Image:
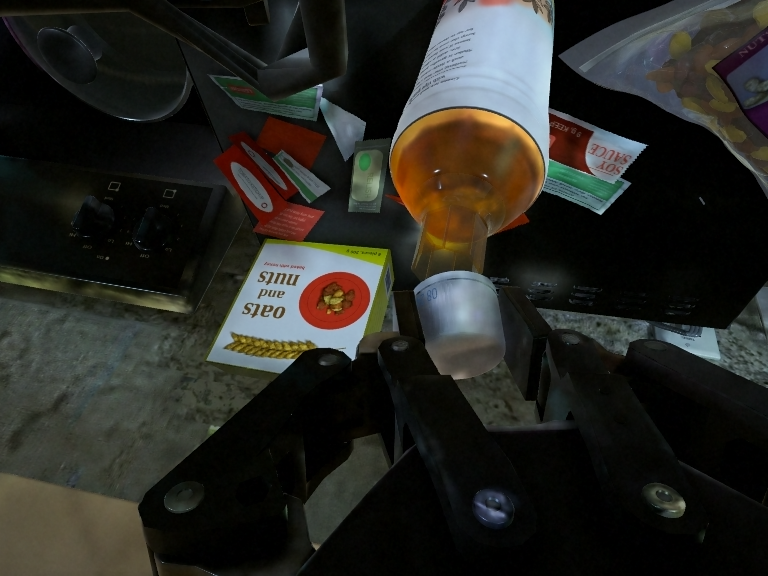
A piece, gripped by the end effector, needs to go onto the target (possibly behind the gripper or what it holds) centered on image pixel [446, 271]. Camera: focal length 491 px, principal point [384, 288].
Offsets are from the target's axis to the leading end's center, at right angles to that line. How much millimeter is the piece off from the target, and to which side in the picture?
4 mm to the right
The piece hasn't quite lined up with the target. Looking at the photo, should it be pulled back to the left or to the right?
It should be pulled back to the left.
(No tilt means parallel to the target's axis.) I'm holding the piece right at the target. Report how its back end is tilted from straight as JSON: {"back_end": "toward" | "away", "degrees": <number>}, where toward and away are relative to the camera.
{"back_end": "toward", "degrees": 2.4}
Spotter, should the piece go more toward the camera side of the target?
Yes
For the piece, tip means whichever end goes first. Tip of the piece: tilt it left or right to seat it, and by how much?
Right by 12.4°
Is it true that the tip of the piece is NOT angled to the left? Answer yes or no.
no
